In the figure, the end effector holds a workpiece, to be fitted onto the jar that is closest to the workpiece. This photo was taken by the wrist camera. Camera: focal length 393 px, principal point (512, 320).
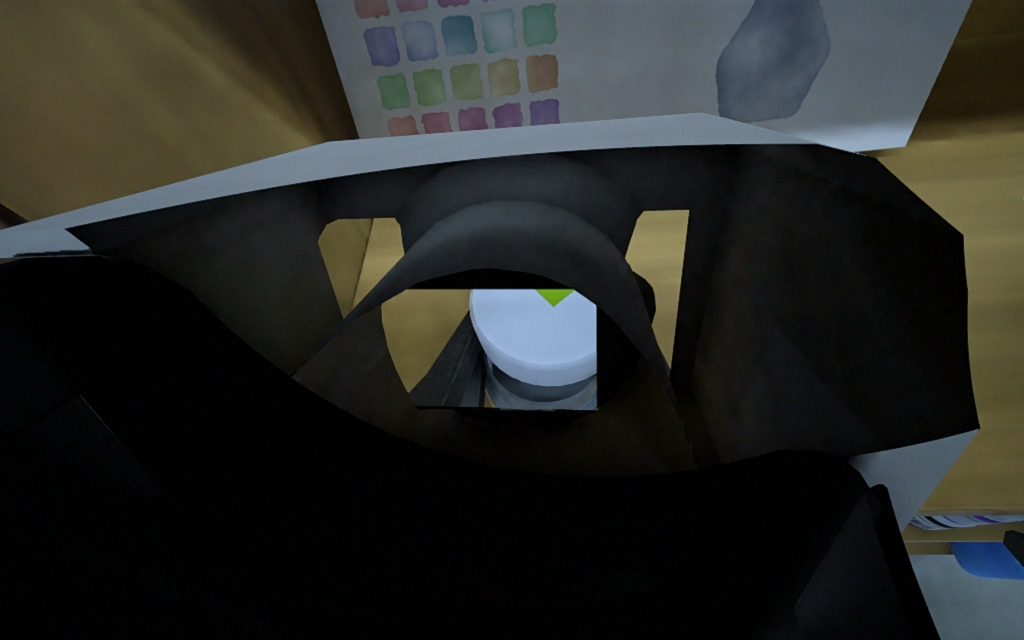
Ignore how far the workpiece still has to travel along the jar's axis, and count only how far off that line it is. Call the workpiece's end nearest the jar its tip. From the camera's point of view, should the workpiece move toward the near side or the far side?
Toward the near side.
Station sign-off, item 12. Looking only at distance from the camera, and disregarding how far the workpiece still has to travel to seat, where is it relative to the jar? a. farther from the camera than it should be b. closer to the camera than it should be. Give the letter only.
a
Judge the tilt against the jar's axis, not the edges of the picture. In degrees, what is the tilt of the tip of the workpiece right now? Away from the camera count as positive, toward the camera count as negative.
+1.5°
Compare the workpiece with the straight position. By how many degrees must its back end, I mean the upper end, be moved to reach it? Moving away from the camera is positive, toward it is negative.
+1.5°
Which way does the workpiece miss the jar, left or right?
right
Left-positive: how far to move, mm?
2.7 mm
